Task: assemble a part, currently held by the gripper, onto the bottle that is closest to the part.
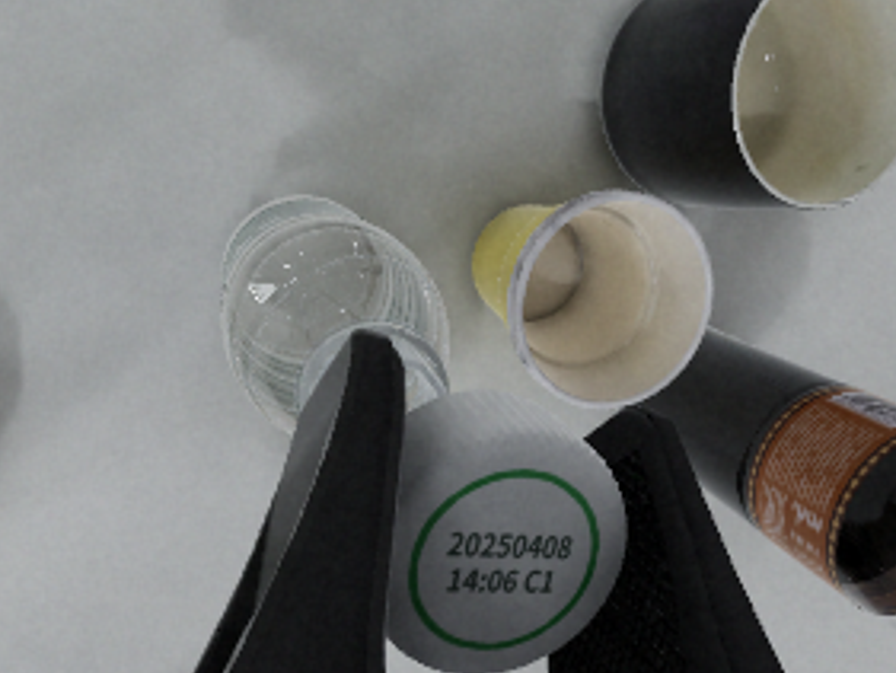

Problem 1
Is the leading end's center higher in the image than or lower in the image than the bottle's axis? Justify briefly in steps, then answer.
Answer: Leading end at (469, 505), bottle at (388, 418)
Gap along the axis ≈ 57.8 mm
Pushed straight on, it lands at (382, 374)
Its miss has a component of 44.8 px toward the top of the picture
Scale that way ≈ 4.89 px/mm
Offset = 44.8 / 4.89 = 9.2 mm
=> Higher
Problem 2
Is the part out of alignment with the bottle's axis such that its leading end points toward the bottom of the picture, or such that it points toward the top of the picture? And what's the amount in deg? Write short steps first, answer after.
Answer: Leading end at (469, 505)
10 mm back along its center line: (495, 544)
If it were straight, that would be at (495, 543)
The difference has a component of 0.5 px toward the bottom of the picture
At about 7.74 px/mm, that's 0.5 / 7.74 = 0.1 mm
Its tail end leans asin(0.1 / 10) = 1° that way, so its leading end points toward the top of the picture
=> Up, 1 degree
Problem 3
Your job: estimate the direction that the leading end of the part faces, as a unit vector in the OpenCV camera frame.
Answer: [-0.34, -0.30, 0.89]
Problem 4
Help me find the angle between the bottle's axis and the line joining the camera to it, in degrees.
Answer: 23 degrees
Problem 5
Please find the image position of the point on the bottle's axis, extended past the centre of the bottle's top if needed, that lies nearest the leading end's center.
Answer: (476, 568)
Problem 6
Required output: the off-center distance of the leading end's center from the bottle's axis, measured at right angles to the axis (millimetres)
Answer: 9.2 mm
